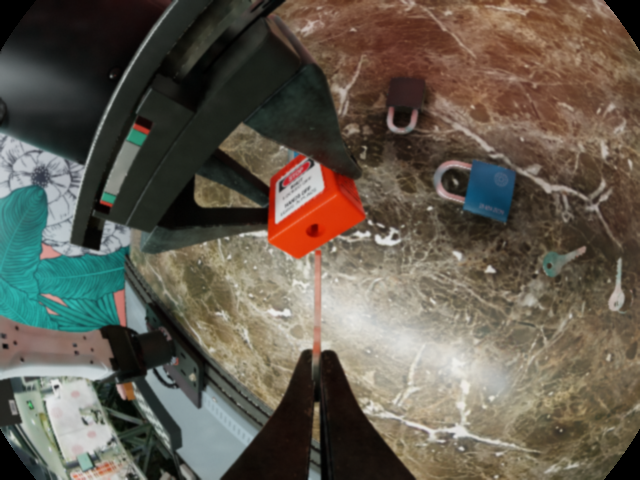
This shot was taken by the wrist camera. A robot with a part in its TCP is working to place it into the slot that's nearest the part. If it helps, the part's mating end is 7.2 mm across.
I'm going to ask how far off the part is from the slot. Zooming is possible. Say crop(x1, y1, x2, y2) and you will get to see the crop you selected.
crop(250, 200, 400, 350)
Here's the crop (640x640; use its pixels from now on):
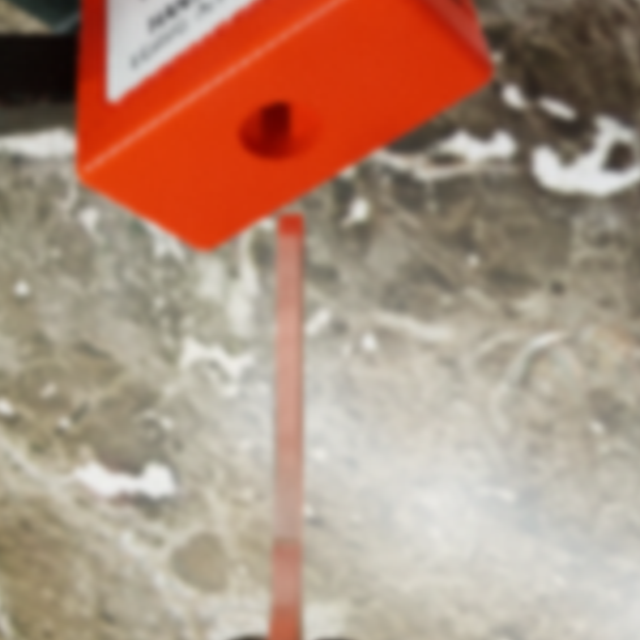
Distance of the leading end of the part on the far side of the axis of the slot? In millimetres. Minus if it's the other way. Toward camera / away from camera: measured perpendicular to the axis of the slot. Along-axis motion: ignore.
0.4
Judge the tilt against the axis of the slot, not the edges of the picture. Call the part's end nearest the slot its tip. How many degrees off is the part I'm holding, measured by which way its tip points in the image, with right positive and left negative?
8°
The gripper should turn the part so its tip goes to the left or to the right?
So the tip goes to the left.
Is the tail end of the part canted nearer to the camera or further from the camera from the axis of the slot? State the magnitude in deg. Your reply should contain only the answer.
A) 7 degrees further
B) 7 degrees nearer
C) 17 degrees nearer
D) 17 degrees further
D
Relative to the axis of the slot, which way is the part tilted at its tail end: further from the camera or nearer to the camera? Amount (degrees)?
further, 17 degrees
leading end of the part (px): (291, 218)
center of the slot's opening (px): (281, 131)
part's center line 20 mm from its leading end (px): (289, 437)
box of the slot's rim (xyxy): [238, 101, 324, 160]
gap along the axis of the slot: 10.3 mm
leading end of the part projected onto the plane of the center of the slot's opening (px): (279, 134)
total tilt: 19 degrees
